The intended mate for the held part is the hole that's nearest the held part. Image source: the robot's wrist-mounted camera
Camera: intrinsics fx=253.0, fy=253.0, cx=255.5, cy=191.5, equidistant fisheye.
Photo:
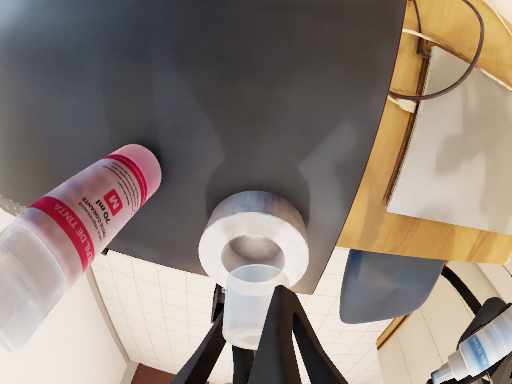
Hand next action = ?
Tilt the held part's back end 4 degrees left and 10 degrees toward the camera, pivoting on its leading end. Move the held part 4.4 mm left and 3.7 mm toward the camera. Then slide it straight in.
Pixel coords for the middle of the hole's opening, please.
x=252, y=260
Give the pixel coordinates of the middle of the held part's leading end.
x=257, y=282
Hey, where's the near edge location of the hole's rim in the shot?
x=255, y=234
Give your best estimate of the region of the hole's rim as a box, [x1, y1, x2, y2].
[221, 234, 285, 282]
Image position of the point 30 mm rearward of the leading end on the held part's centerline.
x=256, y=331
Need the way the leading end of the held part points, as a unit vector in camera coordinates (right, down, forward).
[0.03, -0.58, 0.81]
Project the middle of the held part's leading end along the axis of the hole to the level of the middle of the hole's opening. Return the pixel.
x=259, y=265
